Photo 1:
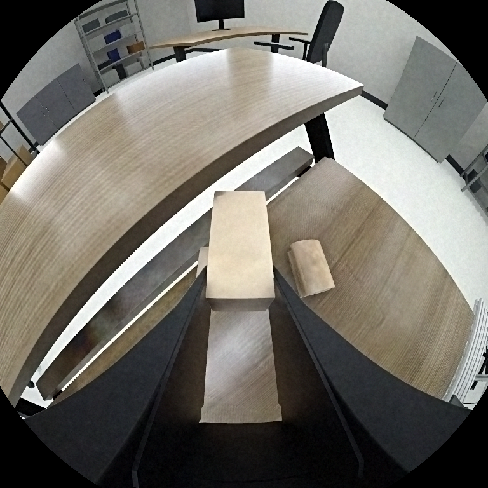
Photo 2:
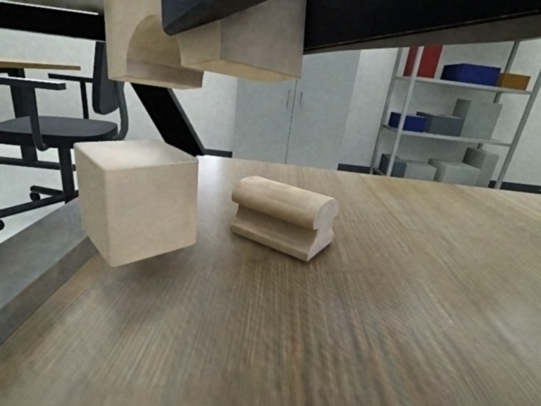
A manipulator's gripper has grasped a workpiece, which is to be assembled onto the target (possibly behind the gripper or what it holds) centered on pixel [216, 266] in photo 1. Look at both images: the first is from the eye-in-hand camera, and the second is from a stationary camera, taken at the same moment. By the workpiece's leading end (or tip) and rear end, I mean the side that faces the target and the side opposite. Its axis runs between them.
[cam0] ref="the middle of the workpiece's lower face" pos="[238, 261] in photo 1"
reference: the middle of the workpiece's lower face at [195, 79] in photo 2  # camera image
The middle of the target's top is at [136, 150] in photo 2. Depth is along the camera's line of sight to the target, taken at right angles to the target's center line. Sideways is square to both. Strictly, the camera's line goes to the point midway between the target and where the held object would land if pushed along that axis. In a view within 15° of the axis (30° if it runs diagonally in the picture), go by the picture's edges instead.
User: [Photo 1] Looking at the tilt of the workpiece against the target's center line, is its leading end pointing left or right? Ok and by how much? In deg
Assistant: left, 6°
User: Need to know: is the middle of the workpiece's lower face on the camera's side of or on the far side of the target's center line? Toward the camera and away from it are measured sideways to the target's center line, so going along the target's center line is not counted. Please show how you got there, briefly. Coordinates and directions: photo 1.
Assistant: Photo 1: leading end at [238, 261], target at [216, 266]
Photo 2: leading end at [195, 79], target at [136, 150]
Let g be the gap along the axis, d the offset away from photo 1's camera, and s the offset to the right in photo 1
s ≈ 15.3 mm
In photo 1 it looks -4.4 mm out along the axis: 0.31 g + 0.94 d - 0.16 s = -4.4
In photo 2 it looks 22.6 mm out along the axis: 0.97 g + 0.17 d + 0.16 s = 22.6
Solving: g = 22.4 mm, d = -9.5 mm
Answer: camera's side
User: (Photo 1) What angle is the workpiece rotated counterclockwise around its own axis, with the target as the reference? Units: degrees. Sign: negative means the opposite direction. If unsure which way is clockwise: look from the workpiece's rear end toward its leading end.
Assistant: 3
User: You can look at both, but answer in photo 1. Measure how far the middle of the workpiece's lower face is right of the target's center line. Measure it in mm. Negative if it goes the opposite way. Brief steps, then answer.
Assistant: Leading end at [238, 261], target at [216, 266]
Gap along the axis ≈ 22.3 mm
Pushed straight on, it lands at [240, 270]
Its miss has a component of 21.2 px right
Scale that way ≈ 1.38 px/mm
Offset = 21.2 / 1.38 = 15.4 mm
Answer: 15.4
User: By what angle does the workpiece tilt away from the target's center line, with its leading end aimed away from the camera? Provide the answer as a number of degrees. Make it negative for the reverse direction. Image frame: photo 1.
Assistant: -7
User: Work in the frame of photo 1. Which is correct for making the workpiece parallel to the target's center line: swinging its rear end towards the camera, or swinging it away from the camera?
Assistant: towards
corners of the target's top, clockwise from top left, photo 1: [199, 245], [236, 246], [234, 287], [194, 285]
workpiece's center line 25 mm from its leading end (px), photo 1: [239, 239]
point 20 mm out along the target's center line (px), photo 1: [211, 257]
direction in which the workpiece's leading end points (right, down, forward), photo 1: [-0.04, 0.52, 0.86]
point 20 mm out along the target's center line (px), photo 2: [134, 81]
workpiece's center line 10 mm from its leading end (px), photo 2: [194, 44]
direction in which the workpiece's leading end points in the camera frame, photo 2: [-0.05, 0.97, 0.22]
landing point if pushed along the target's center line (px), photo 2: [193, 149]
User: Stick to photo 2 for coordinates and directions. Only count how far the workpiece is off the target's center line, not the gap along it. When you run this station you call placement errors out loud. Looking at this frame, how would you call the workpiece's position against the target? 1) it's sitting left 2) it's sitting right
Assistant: 2
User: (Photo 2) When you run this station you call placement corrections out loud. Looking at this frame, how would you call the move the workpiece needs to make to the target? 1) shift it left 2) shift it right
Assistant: 1
